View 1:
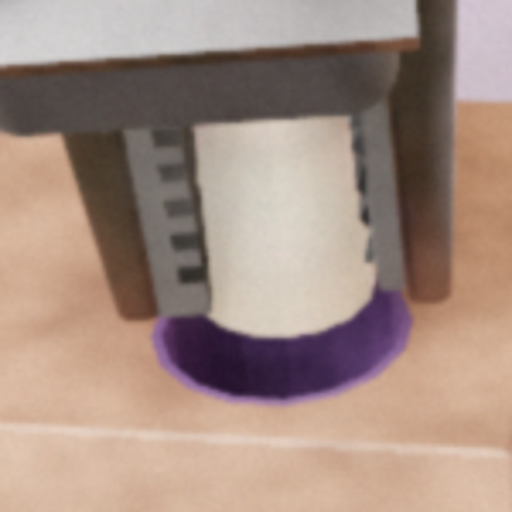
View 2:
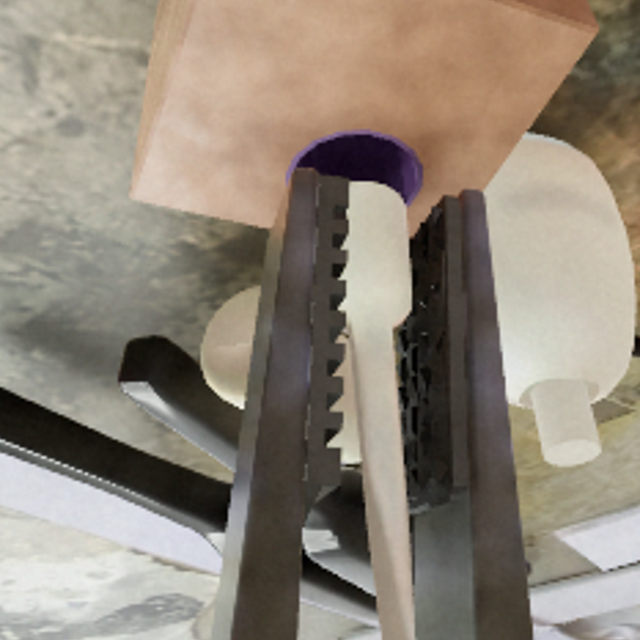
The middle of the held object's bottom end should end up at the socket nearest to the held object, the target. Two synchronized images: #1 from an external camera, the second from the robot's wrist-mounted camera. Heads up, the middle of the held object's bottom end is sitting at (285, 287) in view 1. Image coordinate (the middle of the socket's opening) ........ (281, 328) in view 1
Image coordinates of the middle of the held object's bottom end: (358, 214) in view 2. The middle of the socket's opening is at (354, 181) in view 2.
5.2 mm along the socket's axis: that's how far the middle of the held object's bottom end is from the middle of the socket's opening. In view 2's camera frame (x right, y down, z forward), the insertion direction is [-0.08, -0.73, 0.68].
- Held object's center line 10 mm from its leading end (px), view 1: (275, 180)
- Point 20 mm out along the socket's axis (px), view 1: (263, 116)
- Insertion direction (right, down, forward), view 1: [0.07, 0.81, 0.58]
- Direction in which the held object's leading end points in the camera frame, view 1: [0.08, 0.82, 0.57]
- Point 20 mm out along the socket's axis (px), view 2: (364, 285)
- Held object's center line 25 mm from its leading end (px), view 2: (371, 354)
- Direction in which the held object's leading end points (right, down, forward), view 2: [-0.08, -0.72, 0.68]
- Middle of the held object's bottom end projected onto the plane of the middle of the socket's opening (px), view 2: (356, 189)
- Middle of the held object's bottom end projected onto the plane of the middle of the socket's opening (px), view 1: (289, 340)
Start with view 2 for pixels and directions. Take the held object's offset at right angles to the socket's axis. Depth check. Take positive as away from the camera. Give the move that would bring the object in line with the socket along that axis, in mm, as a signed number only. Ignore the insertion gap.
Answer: -2
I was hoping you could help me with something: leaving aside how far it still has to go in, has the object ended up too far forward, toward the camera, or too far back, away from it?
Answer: back
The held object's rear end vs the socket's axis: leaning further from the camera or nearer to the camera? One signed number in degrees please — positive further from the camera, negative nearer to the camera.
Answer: -1
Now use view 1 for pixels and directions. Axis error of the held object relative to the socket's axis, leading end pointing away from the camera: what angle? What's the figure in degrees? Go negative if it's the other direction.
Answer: -1
